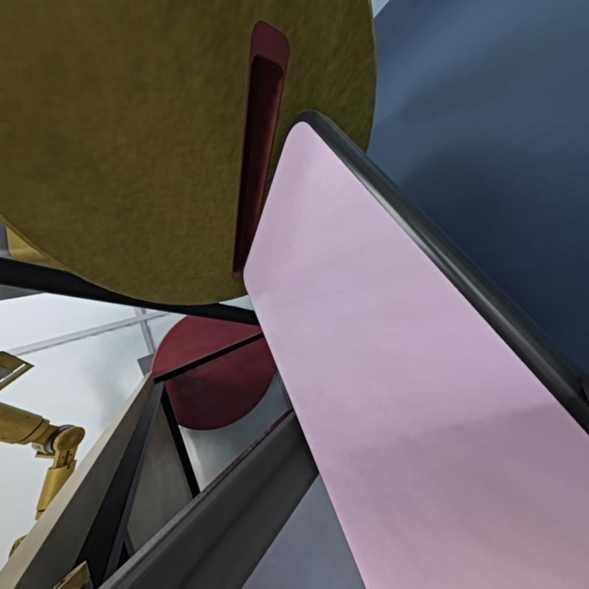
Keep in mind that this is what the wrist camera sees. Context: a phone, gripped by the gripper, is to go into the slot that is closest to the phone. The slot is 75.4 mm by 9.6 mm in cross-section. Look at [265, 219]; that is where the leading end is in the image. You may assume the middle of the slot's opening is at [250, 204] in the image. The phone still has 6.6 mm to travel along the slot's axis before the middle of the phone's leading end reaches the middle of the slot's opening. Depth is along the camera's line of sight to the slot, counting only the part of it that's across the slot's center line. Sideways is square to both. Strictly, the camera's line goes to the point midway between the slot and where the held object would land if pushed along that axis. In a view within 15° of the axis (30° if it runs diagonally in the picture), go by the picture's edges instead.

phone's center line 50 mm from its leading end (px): [325, 329]
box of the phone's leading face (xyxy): [241, 113, 311, 270]
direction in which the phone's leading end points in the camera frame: [-0.42, -0.83, 0.36]
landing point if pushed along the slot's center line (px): [258, 210]
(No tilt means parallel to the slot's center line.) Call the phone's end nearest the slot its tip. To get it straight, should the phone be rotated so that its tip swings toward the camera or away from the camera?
Away from the camera
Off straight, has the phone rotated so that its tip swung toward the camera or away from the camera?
Toward the camera
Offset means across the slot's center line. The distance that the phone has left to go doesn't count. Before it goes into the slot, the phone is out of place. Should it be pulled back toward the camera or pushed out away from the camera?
Pulled back
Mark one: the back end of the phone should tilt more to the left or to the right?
right
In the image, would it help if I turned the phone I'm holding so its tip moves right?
No
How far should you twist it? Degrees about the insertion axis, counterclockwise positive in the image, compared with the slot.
+3
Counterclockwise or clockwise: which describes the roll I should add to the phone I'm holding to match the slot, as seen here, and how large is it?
Counterclockwise, 3°.
